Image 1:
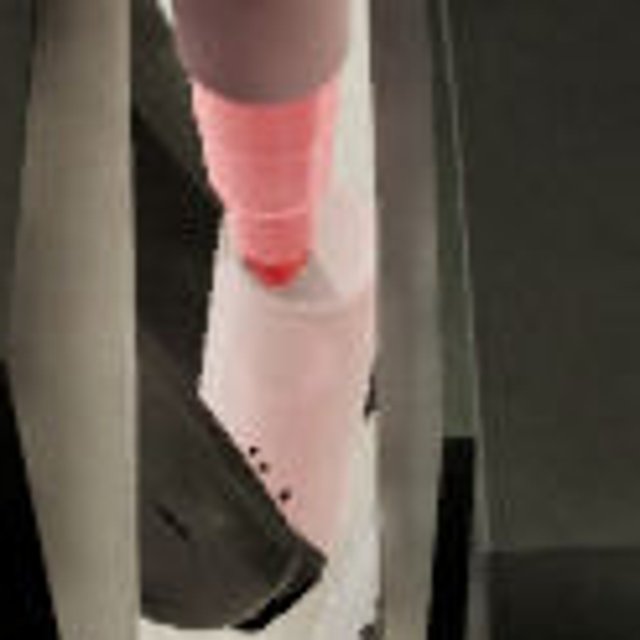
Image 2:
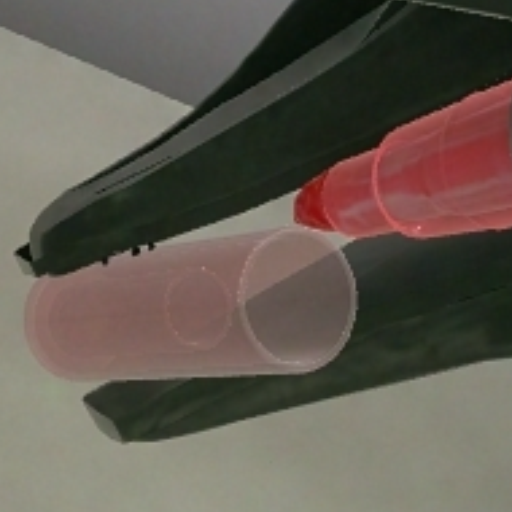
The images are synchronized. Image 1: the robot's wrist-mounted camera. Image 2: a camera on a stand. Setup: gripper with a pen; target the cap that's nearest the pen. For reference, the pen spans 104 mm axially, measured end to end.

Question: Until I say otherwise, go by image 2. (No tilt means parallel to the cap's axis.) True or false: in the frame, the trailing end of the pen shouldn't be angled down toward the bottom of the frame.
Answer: False
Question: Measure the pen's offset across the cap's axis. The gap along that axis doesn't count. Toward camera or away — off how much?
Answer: 3 mm toward the camera.
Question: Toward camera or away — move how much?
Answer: 3 mm away from the camera.
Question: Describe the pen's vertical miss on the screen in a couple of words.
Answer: Too far up
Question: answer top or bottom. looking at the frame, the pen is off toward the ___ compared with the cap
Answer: top
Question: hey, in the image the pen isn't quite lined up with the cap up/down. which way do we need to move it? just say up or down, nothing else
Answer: down
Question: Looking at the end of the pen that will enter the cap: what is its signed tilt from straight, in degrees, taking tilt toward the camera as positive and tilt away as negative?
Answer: 5.0°
